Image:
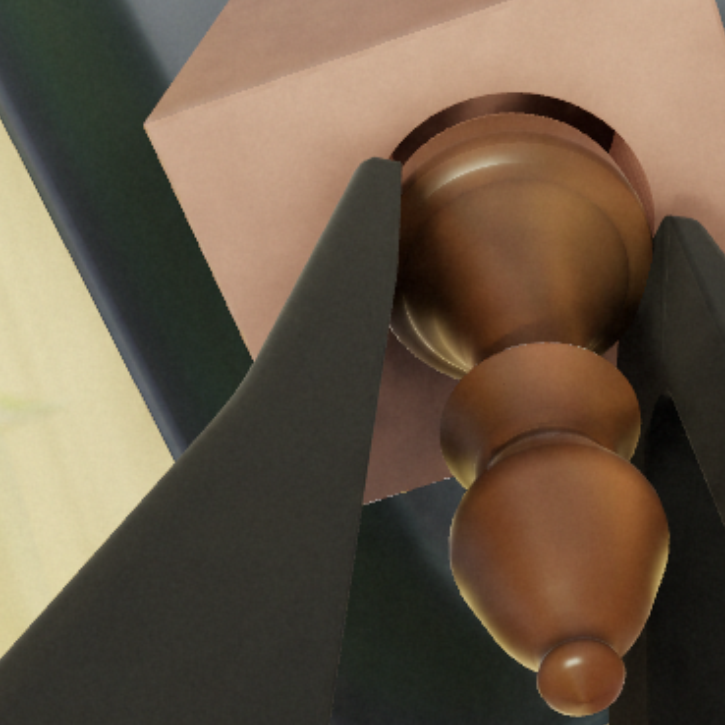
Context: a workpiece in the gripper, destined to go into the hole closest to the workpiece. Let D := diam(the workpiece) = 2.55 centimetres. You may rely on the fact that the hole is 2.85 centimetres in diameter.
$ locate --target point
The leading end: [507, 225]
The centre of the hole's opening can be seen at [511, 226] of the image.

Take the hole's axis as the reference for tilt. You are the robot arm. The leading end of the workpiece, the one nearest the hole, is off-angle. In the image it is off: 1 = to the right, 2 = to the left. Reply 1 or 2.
2
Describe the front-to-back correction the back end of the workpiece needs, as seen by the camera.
Leaning toward the camera
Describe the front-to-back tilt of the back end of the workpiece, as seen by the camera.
Leaning away from the camera
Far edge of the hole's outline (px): [524, 351]
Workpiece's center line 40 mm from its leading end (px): [561, 554]
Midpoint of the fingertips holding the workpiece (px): [517, 230]
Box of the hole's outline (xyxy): [368, 92, 654, 351]
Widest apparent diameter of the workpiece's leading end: 254 px
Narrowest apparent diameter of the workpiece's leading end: 224 px
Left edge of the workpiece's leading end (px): [380, 240]
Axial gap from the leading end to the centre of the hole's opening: 3 mm
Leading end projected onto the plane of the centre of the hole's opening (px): [505, 209]
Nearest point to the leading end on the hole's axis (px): [513, 243]
